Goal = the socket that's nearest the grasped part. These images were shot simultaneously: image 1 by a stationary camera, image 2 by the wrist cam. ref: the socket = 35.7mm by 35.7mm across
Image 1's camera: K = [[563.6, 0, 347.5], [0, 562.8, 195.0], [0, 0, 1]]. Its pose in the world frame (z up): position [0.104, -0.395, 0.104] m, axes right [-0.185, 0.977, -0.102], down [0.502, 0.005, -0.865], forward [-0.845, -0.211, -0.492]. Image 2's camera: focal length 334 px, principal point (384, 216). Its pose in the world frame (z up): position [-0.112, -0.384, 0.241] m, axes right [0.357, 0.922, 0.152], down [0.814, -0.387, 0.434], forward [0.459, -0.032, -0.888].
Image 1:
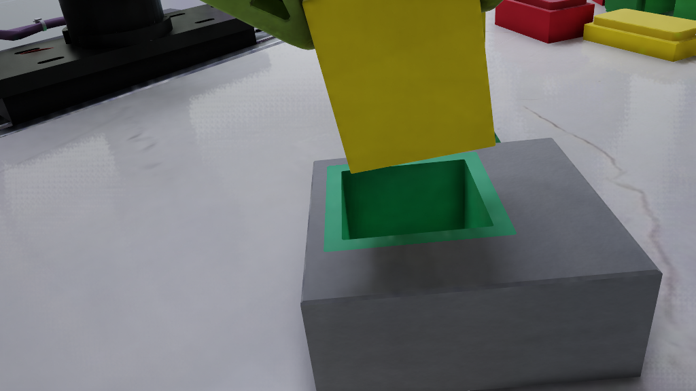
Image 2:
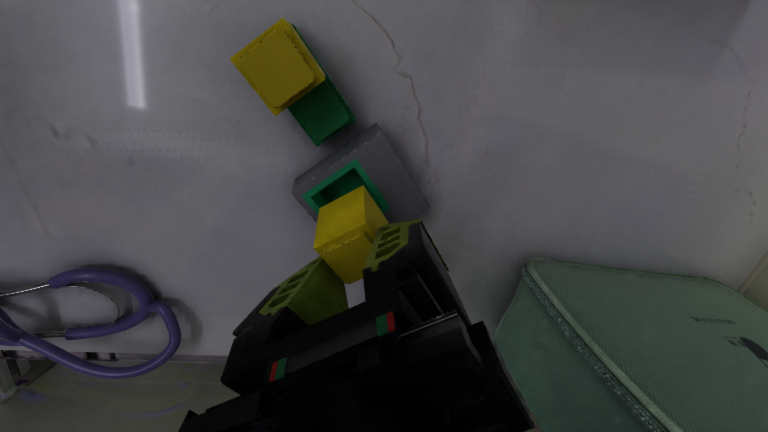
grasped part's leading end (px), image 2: (354, 215)
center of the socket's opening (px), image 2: (347, 202)
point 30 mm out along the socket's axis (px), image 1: (403, 85)
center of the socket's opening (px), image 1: (409, 195)
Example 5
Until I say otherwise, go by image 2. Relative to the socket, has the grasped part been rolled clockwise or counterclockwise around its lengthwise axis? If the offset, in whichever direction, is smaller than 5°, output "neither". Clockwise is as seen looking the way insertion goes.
neither
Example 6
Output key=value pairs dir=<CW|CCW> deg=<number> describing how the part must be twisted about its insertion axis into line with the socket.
dir=CCW deg=3
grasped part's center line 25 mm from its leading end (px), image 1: (396, 25)
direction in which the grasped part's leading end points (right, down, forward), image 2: [-0.08, -0.56, 0.82]
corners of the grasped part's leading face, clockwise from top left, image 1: (353, 110), (472, 84), (496, 146), (350, 174)
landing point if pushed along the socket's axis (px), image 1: (419, 198)
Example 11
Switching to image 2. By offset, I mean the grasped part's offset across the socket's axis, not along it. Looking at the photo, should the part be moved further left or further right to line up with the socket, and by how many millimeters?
Further left, 3.1 mm
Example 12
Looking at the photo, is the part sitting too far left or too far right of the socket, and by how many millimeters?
Too far right, 3.1 mm
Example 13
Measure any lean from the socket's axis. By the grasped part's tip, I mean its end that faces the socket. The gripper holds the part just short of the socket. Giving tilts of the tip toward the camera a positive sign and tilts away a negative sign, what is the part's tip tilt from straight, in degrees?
+8°
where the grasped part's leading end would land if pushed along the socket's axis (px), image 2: (352, 202)
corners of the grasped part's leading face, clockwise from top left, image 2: (319, 208), (363, 184), (388, 221), (346, 242)
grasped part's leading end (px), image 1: (416, 126)
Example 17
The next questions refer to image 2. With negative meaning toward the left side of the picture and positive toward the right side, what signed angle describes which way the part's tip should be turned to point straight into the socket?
-5°
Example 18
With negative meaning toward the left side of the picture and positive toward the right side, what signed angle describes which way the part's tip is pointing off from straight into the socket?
+5°
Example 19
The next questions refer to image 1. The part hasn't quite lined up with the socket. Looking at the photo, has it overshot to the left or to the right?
It has overshot to the right.
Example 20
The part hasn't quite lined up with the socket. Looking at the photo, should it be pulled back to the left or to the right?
It should be pulled back to the left.
